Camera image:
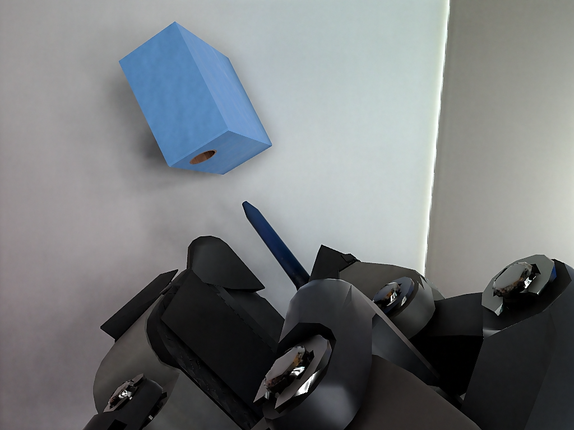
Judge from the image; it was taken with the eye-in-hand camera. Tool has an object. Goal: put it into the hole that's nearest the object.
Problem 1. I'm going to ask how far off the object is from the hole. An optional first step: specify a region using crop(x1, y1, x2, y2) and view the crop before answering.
crop(150, 100, 390, 340)
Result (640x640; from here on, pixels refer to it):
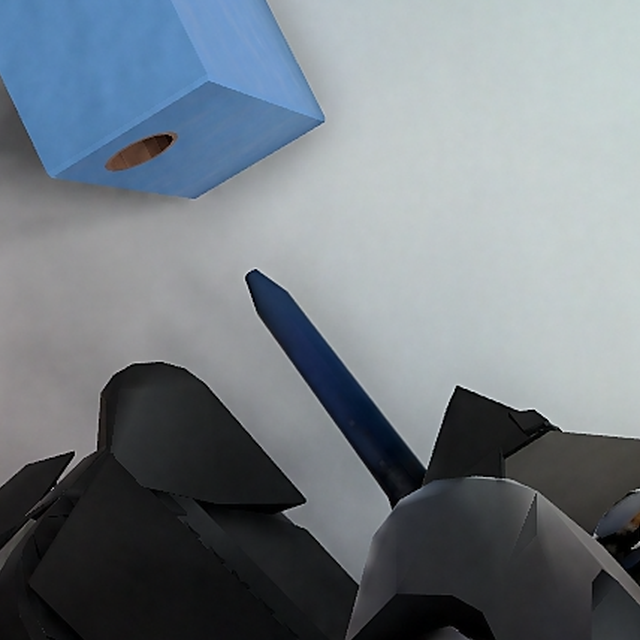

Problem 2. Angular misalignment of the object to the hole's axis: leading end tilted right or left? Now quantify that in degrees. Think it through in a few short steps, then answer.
Leading end at (250, 274)
20 mm back along its center line: (365, 426)
If it were straight, that would be at (337, 449)
The difference has a component of 34.1 px right
At about 10.04 px/mm, that's 34.1 / 10.04 = 3.4 mm
Its rear end leans asin(3.4 / 20) = 10° that way, so its leading end points left
So: left, 10°

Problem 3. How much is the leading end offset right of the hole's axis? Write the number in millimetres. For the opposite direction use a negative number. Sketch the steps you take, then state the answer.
Leading end at (250, 274), hole at (141, 151)
Gap along the axis ≈ 16.7 mm
Pushed straight in, it lands at (181, 132)
Its miss has a component of 44.1 px right
Scale that way ≈ 9.64 px/mm
Offset = 44.1 / 9.64 = 4.6 mm
So: 4.6

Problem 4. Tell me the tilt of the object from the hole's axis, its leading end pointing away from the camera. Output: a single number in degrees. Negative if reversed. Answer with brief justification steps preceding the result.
If it were straight, the object would be seen about 80° from end-on
It's seen about 70° from end-on
Its rear end leans 80 - 70 = 10° toward the camera, so its leading end points away from the camera
So: 10

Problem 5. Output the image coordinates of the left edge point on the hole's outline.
(110, 166)

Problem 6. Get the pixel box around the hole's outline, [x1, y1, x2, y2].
[109, 134, 173, 168]
